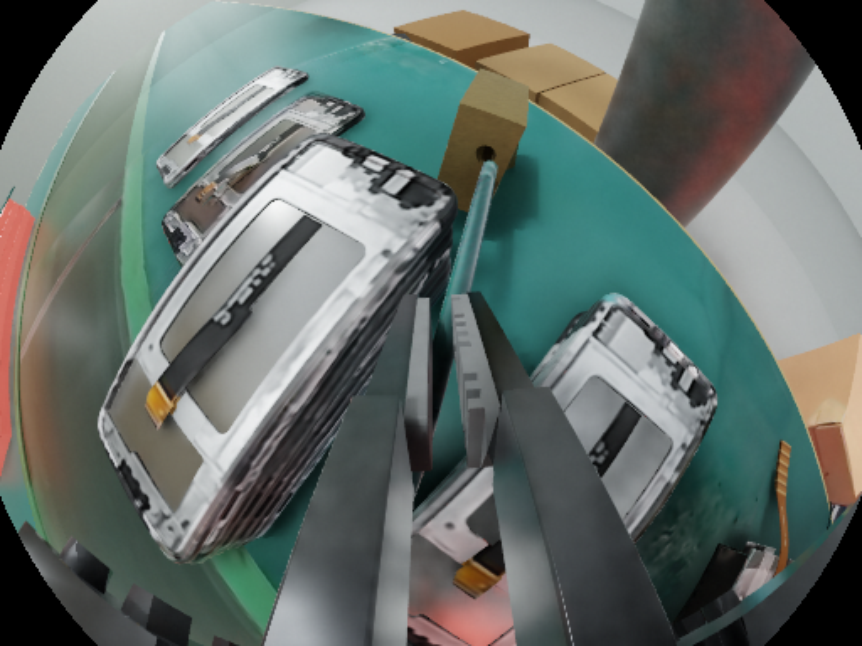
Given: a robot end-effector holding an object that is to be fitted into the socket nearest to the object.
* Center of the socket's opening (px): (486, 155)
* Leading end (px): (490, 166)
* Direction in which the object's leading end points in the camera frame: [0.26, -0.89, 0.37]
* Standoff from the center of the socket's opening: 4.3 mm
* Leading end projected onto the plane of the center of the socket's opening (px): (492, 160)
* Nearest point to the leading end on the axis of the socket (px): (484, 161)

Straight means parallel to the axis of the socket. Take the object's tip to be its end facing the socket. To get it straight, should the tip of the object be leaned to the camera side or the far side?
Lean it 6° to the far side.

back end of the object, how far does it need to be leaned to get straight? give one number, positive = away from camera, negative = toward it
-6°

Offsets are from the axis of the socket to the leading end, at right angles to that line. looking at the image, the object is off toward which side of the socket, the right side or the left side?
the right side

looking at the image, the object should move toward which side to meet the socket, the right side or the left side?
the left side

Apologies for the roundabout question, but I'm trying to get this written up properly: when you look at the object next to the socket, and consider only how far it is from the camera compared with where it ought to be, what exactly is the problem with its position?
It's too far from the camera

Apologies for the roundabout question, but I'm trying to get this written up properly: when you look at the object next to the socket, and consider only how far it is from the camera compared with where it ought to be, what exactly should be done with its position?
Move it closer to the camera
